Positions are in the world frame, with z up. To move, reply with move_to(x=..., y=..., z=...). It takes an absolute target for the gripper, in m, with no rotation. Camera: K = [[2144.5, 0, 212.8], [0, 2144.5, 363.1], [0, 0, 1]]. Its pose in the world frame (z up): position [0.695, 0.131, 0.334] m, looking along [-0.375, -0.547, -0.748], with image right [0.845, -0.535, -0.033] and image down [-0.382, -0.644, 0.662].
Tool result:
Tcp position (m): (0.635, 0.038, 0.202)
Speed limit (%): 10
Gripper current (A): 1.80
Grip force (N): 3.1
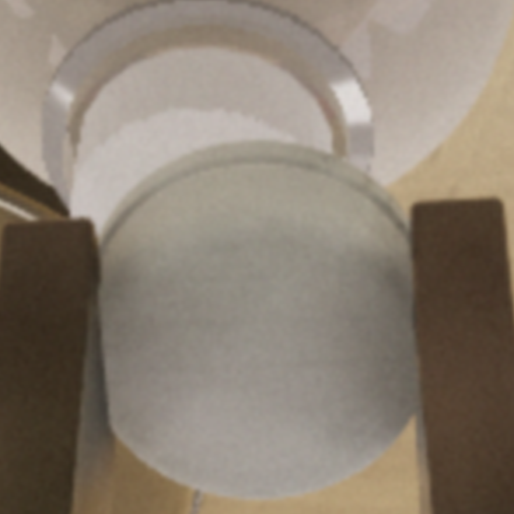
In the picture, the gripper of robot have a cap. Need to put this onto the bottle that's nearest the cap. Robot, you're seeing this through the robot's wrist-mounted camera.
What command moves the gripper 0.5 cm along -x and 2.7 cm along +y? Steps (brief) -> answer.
Now at (0.635, 0.038, 0.202)
Move by (-0.005, 0.027, 0.000)
x: 0.635 - 0.005 = 0.630
y: 0.038 + 0.027 = 0.065
z: 0.202 + 0.000 = 0.202
So: move_to(x=0.630, y=0.065, z=0.202)
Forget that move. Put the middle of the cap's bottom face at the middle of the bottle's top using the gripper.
move_to(x=0.633, y=0.043, z=0.196)
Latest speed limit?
10%
